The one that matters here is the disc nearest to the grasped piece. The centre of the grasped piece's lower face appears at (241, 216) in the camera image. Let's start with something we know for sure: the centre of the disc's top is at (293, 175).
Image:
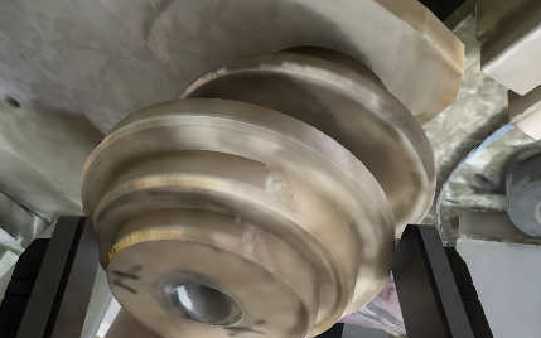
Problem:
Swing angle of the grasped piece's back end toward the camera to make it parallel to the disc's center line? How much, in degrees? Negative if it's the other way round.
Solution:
-6
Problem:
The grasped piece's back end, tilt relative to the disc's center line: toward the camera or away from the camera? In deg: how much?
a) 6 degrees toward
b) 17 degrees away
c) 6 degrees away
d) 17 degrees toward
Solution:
a
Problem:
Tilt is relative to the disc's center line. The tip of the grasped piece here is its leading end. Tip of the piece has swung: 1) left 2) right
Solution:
1
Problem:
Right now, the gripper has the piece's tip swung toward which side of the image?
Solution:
Left
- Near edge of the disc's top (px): (334, 81)
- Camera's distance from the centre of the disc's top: 17.1 cm
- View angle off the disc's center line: 53 degrees
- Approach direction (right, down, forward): [0.27, -0.66, 0.70]
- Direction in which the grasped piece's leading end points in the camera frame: [0.19, -0.61, 0.77]
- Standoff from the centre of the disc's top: 22.3 mm
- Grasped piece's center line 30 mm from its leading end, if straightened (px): (203, 305)
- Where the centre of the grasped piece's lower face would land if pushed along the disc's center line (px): (262, 164)
